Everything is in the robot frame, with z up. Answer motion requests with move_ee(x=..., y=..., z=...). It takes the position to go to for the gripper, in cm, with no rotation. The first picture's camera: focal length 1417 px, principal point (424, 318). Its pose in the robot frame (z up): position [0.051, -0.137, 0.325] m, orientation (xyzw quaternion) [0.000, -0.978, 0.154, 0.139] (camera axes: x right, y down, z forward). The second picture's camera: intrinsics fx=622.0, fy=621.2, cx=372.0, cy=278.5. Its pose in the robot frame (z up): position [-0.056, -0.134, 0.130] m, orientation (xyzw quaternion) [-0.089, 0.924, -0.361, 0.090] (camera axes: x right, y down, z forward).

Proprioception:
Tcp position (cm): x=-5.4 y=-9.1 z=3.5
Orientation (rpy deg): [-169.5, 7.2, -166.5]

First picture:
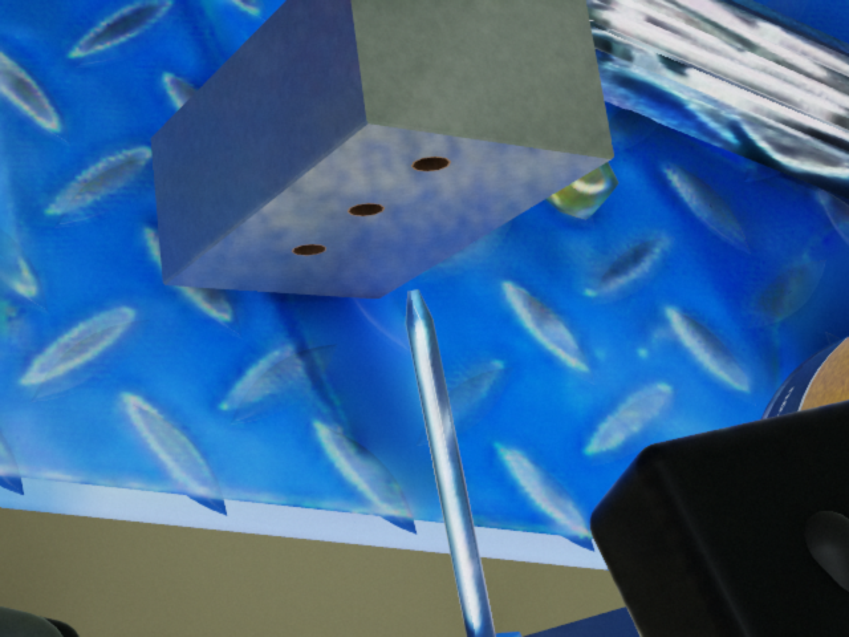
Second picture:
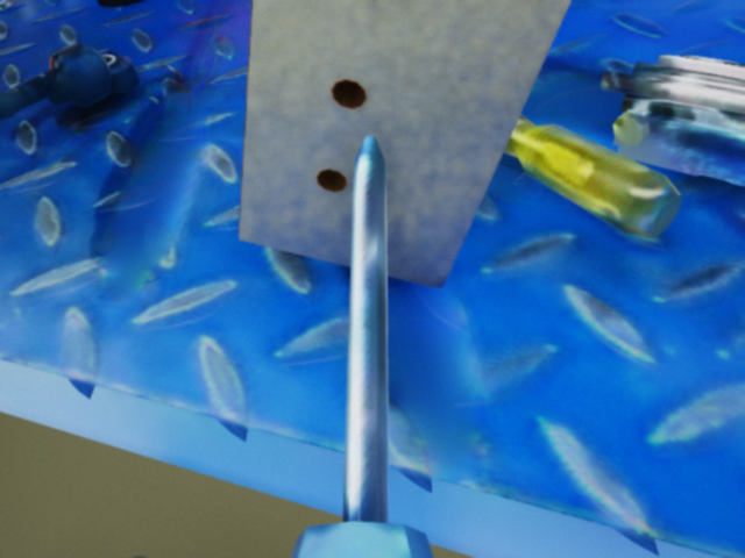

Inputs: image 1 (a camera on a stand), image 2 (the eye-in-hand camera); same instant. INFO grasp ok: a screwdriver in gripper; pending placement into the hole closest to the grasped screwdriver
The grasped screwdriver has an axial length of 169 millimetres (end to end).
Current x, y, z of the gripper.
x=-5.4 y=-9.1 z=3.5
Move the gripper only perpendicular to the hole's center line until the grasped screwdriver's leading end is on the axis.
move_ee(x=-4.7, y=-9.0, z=3.4)
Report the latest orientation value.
[-169.5, 7.2, -166.5]
